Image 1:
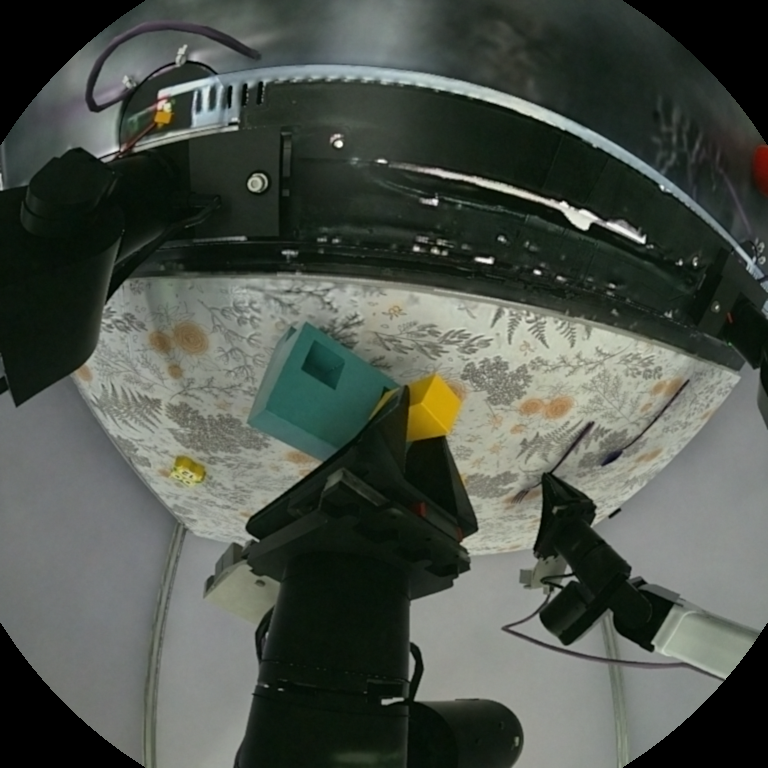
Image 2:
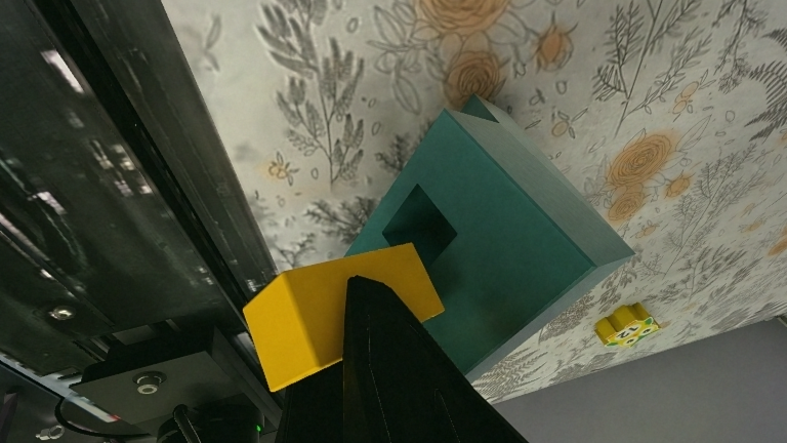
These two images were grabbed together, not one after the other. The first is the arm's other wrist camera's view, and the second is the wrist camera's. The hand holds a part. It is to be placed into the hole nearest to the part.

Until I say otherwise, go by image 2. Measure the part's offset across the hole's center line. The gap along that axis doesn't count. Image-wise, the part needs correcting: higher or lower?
Higher
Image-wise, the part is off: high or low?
Low
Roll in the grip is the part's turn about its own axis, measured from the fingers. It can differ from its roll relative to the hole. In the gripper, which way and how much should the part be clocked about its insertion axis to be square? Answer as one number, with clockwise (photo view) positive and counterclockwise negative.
-3°
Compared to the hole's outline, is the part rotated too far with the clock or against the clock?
with
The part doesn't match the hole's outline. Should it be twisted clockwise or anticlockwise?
anticlockwise
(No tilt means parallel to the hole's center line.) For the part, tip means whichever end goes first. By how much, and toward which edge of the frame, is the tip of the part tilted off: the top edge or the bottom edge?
4° toward the top edge
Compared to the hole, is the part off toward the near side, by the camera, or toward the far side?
Toward the near side, 1 mm.
